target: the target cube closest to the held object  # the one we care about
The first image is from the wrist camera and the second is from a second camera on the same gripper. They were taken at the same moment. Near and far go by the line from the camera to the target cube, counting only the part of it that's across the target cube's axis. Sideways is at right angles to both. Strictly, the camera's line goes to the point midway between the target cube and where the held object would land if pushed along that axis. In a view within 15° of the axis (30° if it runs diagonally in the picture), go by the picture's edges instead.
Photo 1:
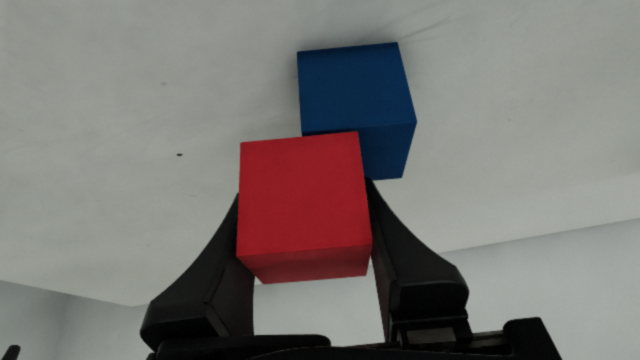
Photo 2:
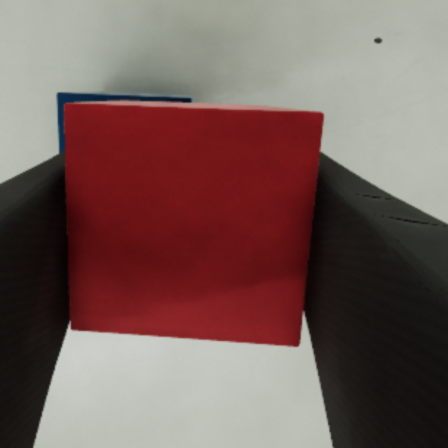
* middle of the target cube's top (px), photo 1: [357, 158]
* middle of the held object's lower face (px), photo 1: [304, 164]
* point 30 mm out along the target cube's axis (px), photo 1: [365, 215]
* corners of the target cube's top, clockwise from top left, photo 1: [300, 132], [418, 121], [402, 179], [310, 187]
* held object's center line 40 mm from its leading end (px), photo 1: [308, 245]
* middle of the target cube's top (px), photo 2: [123, 162]
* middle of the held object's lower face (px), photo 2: [191, 171]
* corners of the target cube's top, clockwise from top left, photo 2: [54, 91], [192, 97], [186, 228], [60, 220]
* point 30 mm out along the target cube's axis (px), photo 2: [95, 188]
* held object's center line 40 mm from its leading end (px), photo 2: [187, 211]
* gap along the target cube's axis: 1.7 mm
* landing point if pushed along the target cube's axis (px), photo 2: [191, 169]
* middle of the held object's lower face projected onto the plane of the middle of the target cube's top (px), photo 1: [304, 161]
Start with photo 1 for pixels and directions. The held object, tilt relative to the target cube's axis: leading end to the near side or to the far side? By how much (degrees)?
near side, 2 degrees
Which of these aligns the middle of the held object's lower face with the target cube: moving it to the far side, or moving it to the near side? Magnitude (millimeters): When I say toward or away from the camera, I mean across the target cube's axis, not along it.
far side, 2.2 mm
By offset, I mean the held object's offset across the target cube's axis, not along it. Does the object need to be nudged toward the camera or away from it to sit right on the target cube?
Away from it
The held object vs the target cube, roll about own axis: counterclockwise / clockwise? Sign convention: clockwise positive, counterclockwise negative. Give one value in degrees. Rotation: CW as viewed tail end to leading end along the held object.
0
